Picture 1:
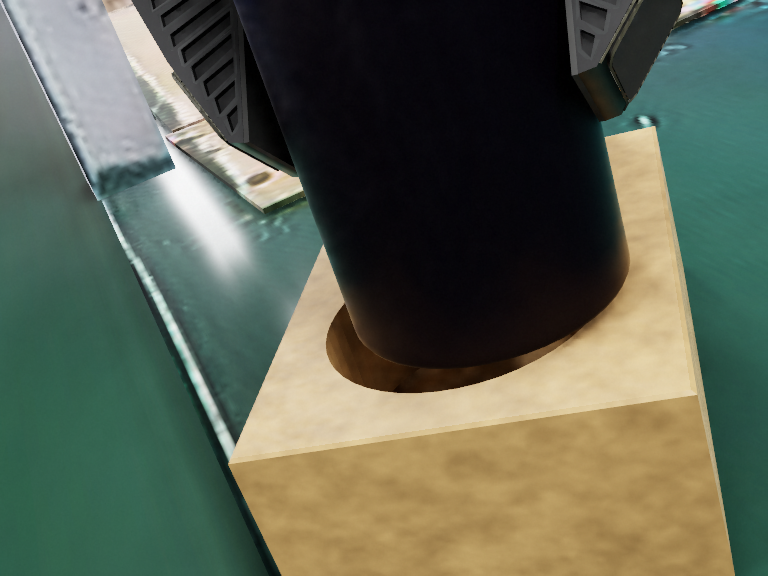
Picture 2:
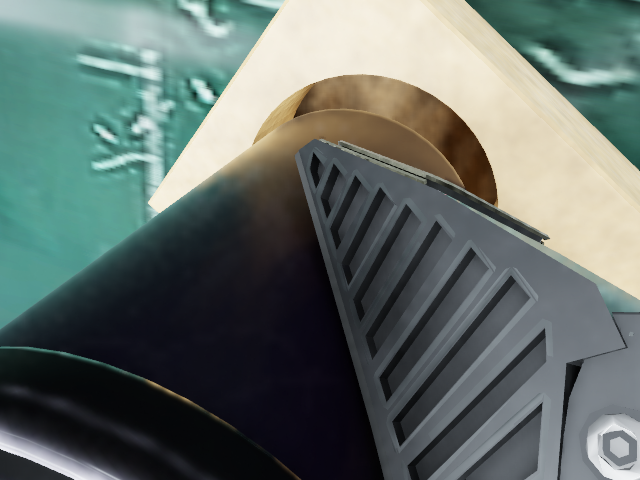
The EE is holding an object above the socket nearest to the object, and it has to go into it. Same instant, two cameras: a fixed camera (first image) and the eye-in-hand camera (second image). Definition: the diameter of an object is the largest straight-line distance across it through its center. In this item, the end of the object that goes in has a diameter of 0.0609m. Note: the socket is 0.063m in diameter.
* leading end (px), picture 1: (489, 286)
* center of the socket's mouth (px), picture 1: (462, 303)
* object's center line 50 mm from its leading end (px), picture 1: (425, 70)
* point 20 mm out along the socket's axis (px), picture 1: (437, 224)
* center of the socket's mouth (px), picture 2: (362, 206)
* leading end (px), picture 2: (349, 230)
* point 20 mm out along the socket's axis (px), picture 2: (339, 242)
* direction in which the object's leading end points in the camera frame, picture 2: [0.32, -0.45, 0.84]
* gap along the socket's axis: 2 mm
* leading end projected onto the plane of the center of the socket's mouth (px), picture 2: (351, 226)
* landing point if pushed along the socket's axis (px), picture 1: (491, 294)
